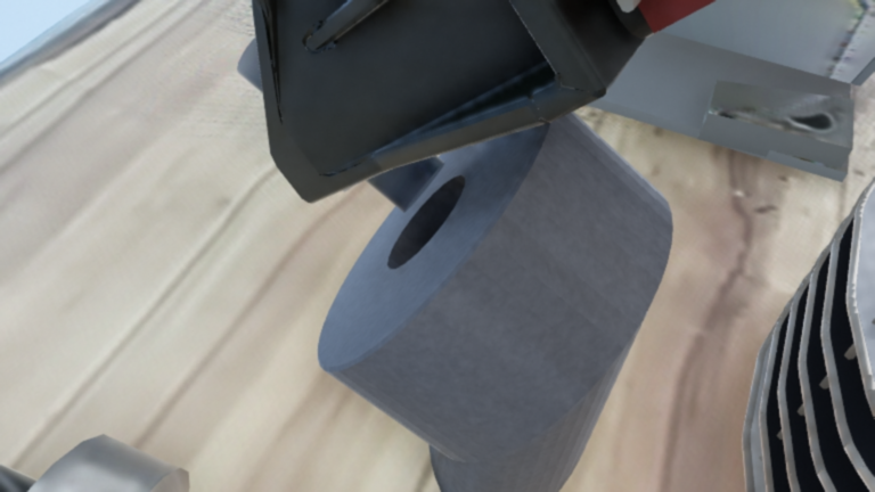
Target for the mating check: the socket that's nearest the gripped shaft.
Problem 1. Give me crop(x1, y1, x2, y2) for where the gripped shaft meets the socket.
crop(310, 120, 540, 350)
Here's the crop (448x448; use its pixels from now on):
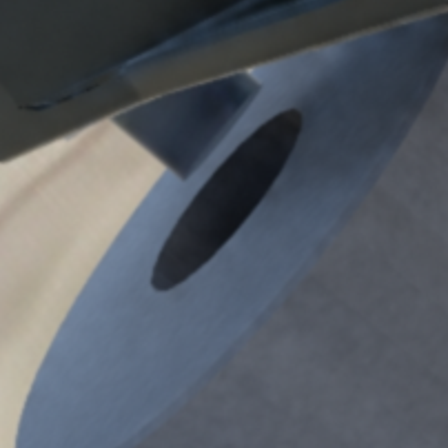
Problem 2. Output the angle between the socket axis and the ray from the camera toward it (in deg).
76 degrees
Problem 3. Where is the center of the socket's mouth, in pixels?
(225, 198)
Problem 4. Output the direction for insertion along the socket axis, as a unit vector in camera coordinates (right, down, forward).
[0.75, 0.60, 0.27]
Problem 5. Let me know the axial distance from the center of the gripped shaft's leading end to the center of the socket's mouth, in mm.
4.5 mm
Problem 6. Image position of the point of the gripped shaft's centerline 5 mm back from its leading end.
(185, 102)
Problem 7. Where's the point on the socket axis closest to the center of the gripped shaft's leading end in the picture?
(192, 172)
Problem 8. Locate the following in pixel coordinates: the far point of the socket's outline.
(206, 181)
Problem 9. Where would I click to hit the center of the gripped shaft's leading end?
(223, 132)
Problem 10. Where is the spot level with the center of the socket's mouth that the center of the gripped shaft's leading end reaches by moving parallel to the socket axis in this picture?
(255, 159)
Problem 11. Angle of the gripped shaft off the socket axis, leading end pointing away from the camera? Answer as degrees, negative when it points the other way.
-16
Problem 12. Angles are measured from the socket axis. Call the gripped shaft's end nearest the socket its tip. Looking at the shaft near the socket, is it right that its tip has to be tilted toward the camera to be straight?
No
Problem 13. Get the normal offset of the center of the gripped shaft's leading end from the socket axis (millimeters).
5.1 mm
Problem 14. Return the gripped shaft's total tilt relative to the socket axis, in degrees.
16 degrees
